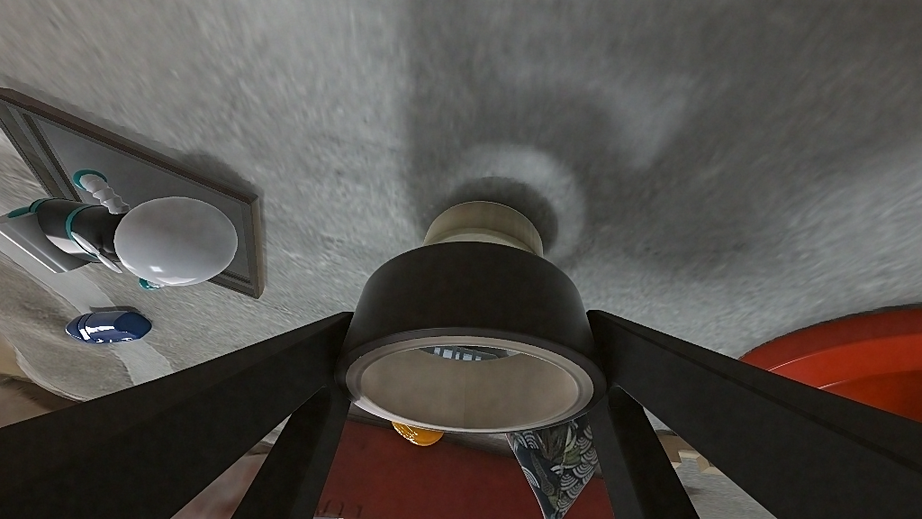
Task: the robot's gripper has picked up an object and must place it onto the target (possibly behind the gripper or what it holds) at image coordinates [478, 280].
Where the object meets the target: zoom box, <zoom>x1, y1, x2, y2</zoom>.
<zoom>300, 110, 620, 430</zoom>
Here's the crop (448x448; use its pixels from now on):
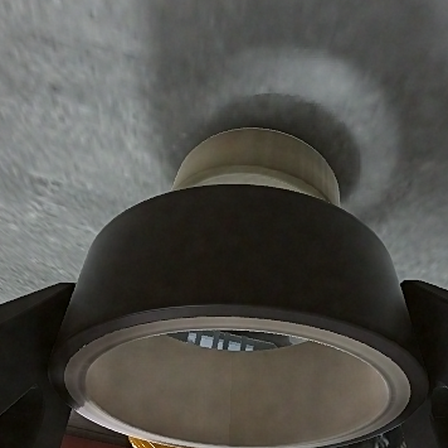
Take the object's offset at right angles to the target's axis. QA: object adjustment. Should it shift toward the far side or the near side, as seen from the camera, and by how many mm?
Near side, 2 mm
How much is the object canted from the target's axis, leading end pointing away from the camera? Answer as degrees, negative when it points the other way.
-1.5
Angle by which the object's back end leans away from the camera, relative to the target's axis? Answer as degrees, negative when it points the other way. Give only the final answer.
+1.5
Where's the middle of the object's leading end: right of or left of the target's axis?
left
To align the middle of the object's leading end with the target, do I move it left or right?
right
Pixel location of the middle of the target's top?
x=249, y=239
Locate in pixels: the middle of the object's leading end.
x=237, y=294
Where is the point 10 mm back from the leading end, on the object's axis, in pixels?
x=235, y=353
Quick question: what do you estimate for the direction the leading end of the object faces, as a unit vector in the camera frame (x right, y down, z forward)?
[0.05, -0.71, 0.71]
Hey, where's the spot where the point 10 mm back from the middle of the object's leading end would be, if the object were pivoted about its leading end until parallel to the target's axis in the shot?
x=228, y=351
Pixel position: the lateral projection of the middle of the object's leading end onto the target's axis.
x=242, y=288
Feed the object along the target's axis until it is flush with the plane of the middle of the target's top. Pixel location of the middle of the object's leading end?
x=244, y=245
